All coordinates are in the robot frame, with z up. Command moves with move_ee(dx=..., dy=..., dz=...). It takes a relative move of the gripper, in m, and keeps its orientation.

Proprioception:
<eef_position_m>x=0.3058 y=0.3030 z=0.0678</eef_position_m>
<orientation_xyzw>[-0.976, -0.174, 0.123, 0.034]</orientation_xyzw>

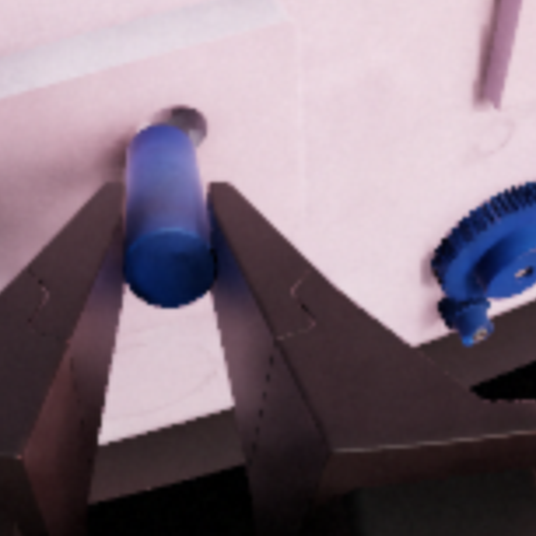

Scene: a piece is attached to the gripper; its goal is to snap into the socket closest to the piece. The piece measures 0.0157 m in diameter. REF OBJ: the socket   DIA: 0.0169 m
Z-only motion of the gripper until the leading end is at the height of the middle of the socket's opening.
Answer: move_ee(dx=0.0000, dy=0.0000, dz=-0.0058)
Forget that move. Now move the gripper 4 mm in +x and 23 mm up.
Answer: move_ee(dx=0.0040, dy=0.0000, dz=0.0230)
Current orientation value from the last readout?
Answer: [-0.976, -0.174, 0.123, 0.034]
